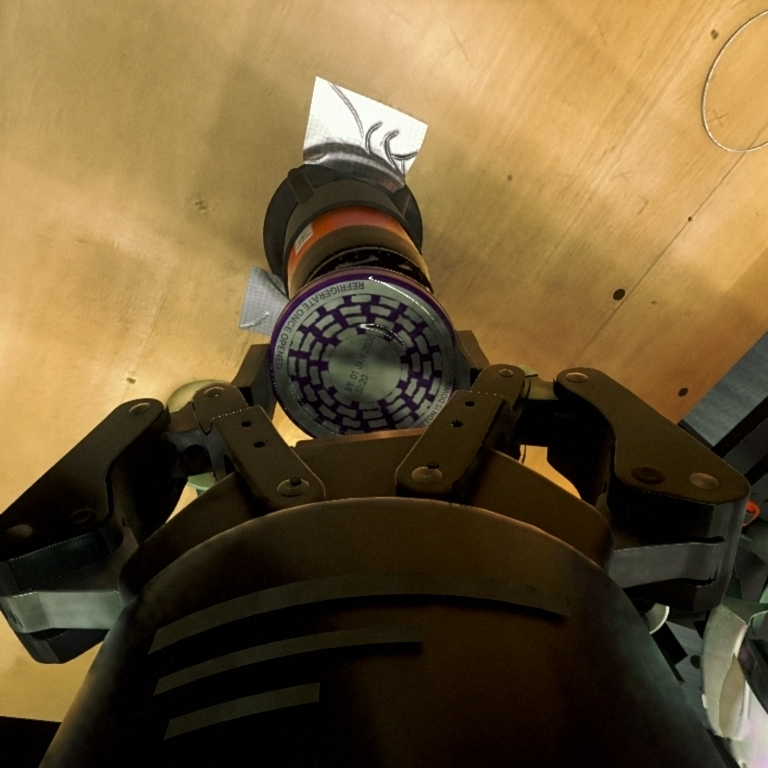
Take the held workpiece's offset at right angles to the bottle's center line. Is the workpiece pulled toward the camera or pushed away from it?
pulled
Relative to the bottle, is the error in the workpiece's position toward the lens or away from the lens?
Toward the lens
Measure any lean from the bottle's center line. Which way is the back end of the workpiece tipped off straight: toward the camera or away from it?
The back end is tipped toward the camera.
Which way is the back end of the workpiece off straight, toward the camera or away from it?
Toward the camera, by 9.8°.
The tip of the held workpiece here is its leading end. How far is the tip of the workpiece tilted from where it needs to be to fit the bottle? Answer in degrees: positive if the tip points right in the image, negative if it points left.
+4.4°
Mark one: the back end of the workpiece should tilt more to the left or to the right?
right
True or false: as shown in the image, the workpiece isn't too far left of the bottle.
False
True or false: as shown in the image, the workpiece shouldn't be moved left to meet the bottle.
True
